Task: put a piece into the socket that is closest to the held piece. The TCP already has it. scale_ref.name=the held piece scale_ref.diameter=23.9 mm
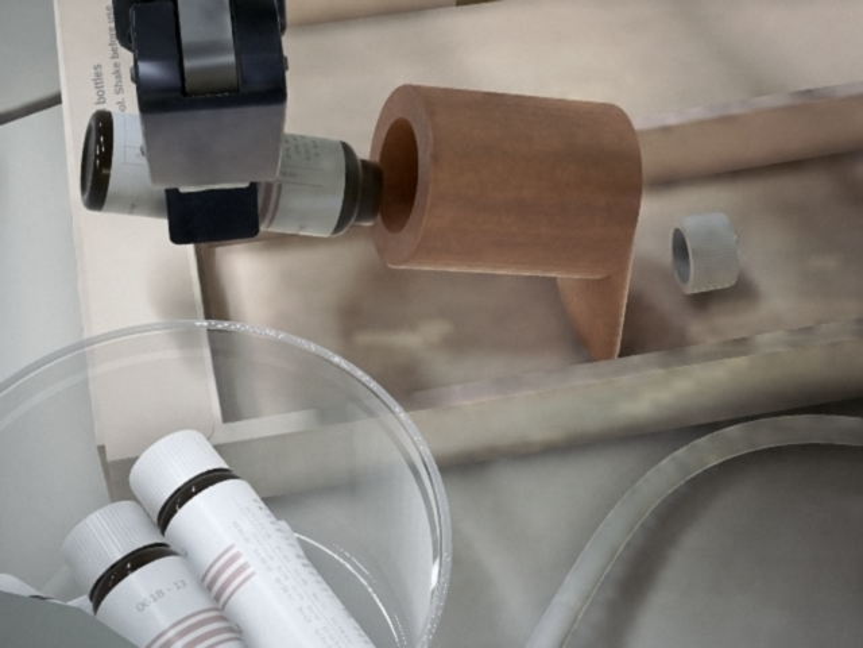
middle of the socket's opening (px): (397, 175)
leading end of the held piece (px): (372, 193)
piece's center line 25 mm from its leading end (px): (274, 181)
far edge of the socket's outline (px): (377, 174)
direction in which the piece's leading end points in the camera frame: [0.94, 0.09, 0.34]
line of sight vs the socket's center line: 70°
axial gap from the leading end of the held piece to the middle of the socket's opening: 7.8 mm
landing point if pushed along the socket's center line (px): (402, 195)
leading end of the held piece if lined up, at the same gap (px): (368, 173)
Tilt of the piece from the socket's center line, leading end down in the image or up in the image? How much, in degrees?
3° down
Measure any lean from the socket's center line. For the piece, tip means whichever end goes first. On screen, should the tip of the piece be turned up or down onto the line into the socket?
up
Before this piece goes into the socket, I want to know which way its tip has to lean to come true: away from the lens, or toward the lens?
Away from the lens
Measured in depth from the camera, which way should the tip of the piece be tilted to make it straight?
Away from the camera
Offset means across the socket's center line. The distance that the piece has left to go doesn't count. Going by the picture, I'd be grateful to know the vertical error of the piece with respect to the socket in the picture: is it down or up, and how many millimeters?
Down, 4.7 mm
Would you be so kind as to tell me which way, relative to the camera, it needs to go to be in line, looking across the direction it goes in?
Away from the camera
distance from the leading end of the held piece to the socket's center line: 6.5 mm
